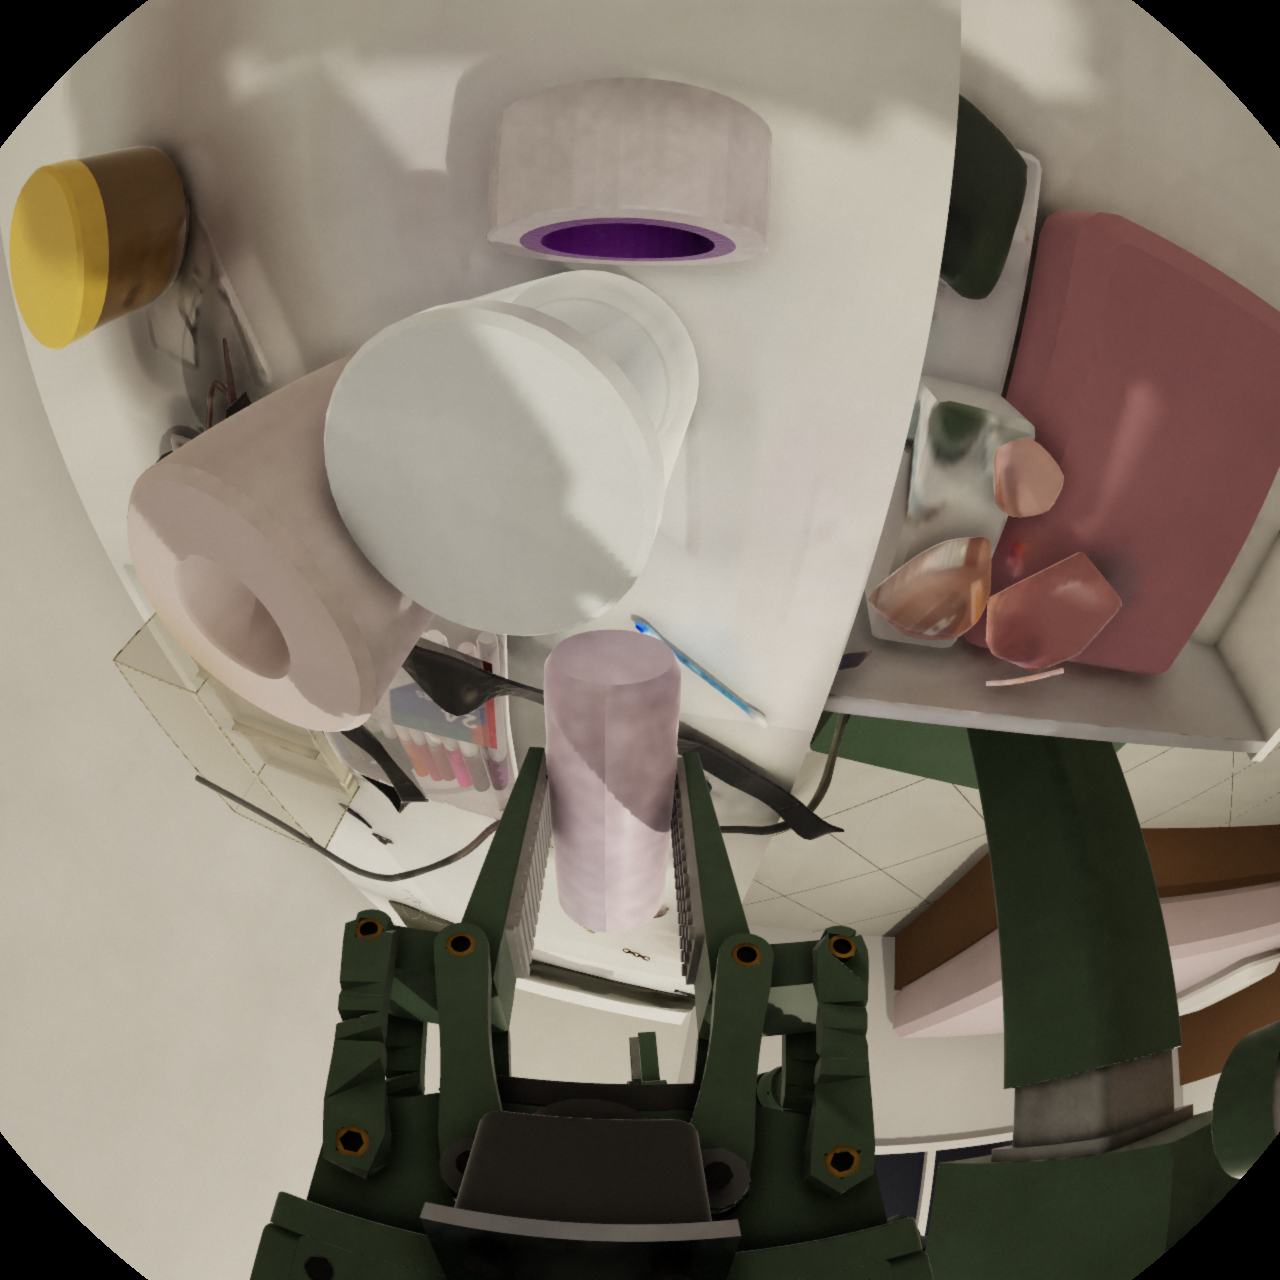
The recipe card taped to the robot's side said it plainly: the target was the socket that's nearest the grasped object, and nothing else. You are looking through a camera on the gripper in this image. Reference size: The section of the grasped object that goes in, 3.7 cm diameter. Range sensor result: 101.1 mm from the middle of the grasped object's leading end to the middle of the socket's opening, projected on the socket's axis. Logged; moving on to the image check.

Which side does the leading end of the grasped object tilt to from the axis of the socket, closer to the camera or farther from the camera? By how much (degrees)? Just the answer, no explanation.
farther, 4°
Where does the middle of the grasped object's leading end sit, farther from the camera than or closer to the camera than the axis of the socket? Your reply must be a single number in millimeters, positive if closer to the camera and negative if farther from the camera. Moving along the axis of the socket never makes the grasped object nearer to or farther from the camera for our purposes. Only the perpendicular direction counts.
4.1
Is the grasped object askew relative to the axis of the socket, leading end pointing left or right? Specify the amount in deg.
0°
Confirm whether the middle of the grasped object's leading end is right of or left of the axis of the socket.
left
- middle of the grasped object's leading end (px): (612, 654)
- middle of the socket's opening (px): (627, 243)
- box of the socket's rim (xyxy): [540, 223, 714, 258]
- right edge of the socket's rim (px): (713, 248)
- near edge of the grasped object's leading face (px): (612, 686)
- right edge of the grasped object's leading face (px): (678, 655)
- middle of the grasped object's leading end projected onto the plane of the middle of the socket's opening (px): (623, 239)
